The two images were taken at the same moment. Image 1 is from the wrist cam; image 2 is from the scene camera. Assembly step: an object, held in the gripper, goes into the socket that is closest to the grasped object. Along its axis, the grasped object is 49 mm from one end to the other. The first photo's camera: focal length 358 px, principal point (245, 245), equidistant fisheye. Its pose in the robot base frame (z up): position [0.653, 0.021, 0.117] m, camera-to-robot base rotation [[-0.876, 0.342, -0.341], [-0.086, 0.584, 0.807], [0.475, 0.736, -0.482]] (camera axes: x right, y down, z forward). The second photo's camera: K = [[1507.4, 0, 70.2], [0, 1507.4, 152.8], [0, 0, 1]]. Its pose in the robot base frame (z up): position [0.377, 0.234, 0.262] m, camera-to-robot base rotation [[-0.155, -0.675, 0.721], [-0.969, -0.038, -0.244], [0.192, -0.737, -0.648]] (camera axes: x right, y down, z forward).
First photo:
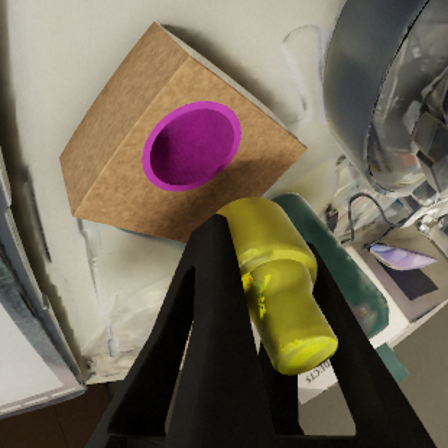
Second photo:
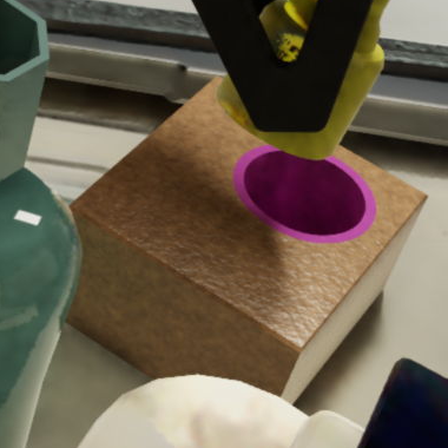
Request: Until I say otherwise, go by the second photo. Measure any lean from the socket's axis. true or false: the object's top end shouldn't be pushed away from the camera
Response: true
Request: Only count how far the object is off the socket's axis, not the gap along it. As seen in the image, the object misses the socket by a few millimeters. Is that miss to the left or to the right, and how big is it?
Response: To the left, 12 mm
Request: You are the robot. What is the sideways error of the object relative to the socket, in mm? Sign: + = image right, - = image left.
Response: -12 mm
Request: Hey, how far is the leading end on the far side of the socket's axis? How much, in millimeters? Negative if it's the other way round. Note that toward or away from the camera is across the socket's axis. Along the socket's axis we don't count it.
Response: -14
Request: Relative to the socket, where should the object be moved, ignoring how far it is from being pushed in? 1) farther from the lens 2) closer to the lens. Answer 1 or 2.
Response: 1
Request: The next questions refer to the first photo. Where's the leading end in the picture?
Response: (245, 235)
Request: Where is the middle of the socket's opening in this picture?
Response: (192, 149)
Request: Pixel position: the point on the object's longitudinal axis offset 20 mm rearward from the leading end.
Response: (265, 276)
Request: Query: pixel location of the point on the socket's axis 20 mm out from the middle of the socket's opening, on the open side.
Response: (220, 190)
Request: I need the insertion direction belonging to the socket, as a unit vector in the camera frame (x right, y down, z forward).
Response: [-0.48, -0.74, 0.48]
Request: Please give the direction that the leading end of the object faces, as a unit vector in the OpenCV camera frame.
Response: [-0.29, -0.59, 0.76]
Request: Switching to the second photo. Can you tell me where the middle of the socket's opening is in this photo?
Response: (304, 191)
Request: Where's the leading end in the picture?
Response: (272, 125)
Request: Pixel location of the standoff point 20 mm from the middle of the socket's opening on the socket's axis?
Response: (330, 128)
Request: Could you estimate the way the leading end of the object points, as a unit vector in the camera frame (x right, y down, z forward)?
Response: [-0.43, 0.82, 0.38]
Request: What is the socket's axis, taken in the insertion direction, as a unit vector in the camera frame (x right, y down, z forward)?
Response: [-0.19, 0.74, 0.65]
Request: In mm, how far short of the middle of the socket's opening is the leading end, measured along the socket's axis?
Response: 26 mm
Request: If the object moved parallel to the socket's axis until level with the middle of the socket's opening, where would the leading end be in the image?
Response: (241, 208)
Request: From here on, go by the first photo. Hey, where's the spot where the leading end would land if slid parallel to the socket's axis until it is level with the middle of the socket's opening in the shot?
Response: (210, 183)
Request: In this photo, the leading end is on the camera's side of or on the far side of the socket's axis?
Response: far side
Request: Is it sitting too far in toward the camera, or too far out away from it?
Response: Too far out away from it
